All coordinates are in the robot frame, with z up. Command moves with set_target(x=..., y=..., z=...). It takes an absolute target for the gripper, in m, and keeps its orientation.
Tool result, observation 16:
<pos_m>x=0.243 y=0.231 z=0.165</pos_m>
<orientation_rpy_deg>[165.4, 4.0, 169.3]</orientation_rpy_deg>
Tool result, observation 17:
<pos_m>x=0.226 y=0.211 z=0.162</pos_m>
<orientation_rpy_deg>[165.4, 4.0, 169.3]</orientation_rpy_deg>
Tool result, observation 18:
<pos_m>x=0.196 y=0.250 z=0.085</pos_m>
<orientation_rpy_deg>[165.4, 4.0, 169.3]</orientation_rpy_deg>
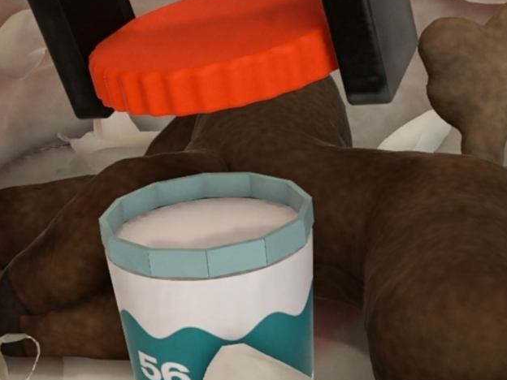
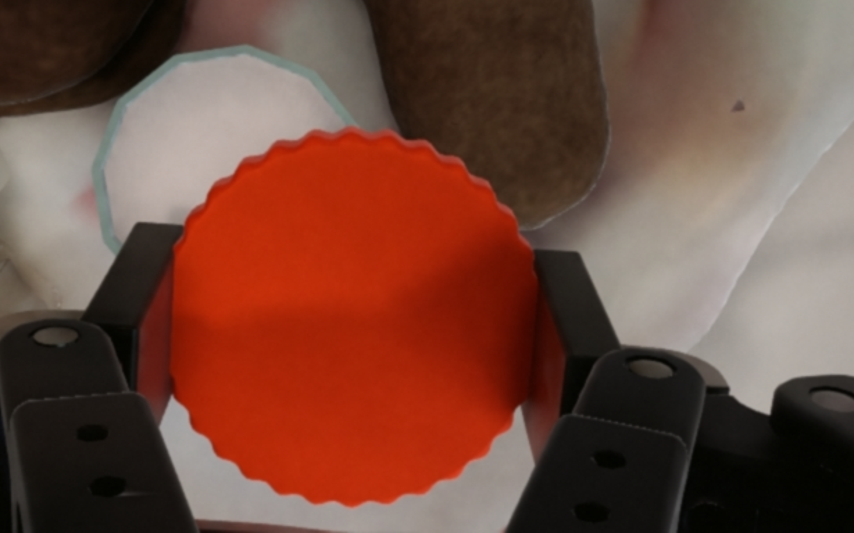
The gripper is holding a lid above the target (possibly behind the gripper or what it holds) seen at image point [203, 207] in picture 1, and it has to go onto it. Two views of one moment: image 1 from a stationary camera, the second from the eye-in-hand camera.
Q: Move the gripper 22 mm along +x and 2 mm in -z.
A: set_target(x=0.218, y=0.250, z=0.083)
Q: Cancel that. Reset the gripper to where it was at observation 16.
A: set_target(x=0.243, y=0.231, z=0.165)
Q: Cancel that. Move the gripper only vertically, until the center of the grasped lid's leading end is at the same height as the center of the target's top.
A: set_target(x=0.196, y=0.250, z=0.048)
